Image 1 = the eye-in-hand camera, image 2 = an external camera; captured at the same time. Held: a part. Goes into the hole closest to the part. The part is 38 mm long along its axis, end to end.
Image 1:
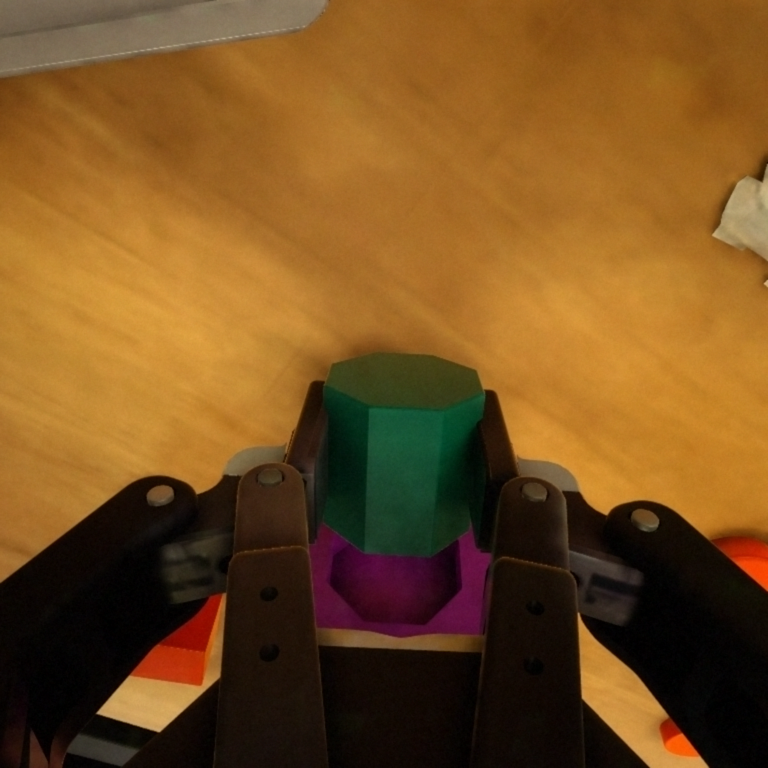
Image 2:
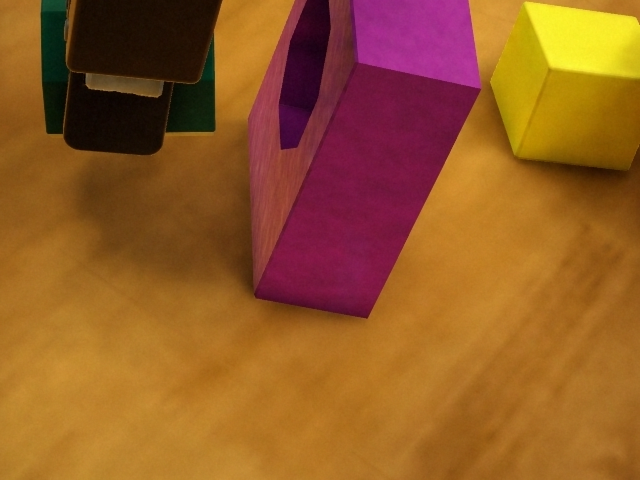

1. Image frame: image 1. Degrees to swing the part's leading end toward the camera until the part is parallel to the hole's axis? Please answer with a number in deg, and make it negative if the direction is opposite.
-16

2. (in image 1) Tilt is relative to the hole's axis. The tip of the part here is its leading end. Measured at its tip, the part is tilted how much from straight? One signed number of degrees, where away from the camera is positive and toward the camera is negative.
-16°

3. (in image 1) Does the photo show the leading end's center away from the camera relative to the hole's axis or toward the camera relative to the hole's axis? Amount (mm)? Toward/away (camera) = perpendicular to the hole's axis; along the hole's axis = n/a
0 mm
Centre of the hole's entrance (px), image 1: (395, 560)
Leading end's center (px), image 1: (397, 510)
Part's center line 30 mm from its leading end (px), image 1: (403, 407)
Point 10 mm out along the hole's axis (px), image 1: (397, 539)
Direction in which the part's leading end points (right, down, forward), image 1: [-0.04, 0.93, 0.36]
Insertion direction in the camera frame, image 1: [-0.03, 0.79, 0.61]
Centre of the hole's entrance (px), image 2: (303, 67)
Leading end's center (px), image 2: (214, 51)
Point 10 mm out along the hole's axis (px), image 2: (262, 58)
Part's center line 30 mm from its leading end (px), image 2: (82, 53)
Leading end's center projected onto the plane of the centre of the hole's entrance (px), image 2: (303, 70)
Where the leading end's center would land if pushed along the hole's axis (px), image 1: (394, 559)
